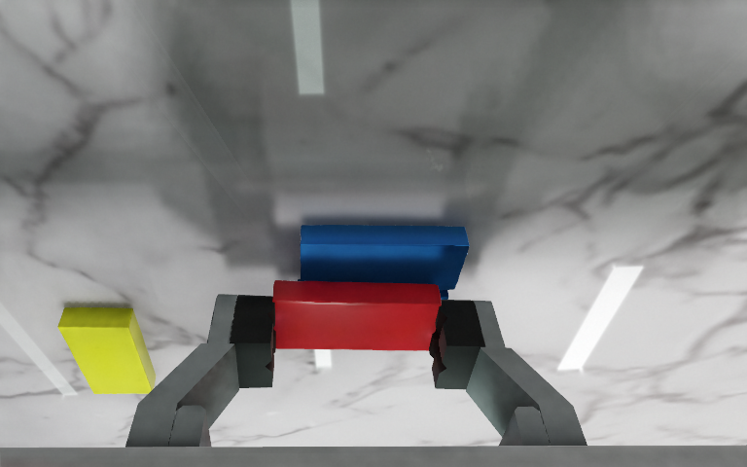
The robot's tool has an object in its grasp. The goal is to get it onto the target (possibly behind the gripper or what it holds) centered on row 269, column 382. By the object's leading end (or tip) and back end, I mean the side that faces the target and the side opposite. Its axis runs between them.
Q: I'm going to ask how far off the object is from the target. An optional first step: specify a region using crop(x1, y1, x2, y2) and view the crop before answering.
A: crop(200, 50, 570, 420)
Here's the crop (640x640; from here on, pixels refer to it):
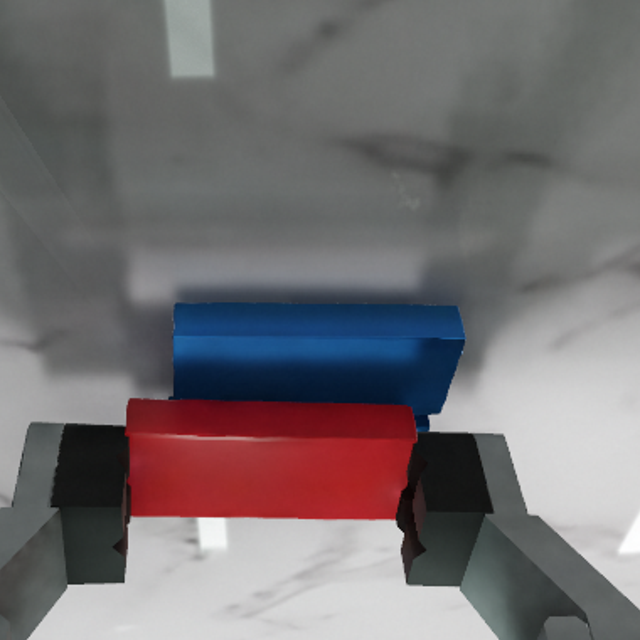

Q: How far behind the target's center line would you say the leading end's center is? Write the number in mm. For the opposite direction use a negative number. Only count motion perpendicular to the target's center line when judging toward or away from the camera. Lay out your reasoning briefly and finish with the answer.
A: Leading end at [267, 443], target at [315, 379]
Gap along the axis ≈ 4.7 mm
Pushed straight on, it lands at [266, 419]
Its miss has a component of 35.9 px away from the viewer
Scale that way ≈ 3.74 px/mm
Offset = 35.9 / 3.74 = 9.6 mm
Final answer: +9.6

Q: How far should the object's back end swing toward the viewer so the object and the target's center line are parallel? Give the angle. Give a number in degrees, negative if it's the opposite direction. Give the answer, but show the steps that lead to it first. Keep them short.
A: If it were straight, the object would be seen about 57° from end-on
It's seen about 48° from end-on
Its back end leans 57 - 48 = 9° toward the viewer, so its leading end points away from the viewer
Final answer: -9

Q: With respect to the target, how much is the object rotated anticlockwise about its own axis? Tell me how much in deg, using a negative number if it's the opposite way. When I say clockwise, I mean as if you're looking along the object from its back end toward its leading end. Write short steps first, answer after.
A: Across its leading end, its midline runs from [128, 440] to [402, 446]
Matched to the target, that would run from [128, 441] to [403, 445]
So it's rolled about 1° clockwise
Final answer: -1

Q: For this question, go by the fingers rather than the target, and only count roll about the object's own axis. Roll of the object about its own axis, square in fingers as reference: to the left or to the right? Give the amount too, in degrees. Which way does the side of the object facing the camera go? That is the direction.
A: 0 degrees

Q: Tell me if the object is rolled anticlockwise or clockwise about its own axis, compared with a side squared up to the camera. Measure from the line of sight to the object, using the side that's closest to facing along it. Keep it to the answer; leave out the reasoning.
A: Clockwise
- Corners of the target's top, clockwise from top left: [171, 336], [469, 338], [442, 416], [172, 417]
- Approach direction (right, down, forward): [-0.07, -0.76, 0.65]
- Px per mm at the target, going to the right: 6.6
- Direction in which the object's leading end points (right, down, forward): [-0.05, -0.65, 0.76]
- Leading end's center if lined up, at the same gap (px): [318, 404]
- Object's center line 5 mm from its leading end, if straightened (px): [269, 471]
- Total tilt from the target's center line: 9 degrees
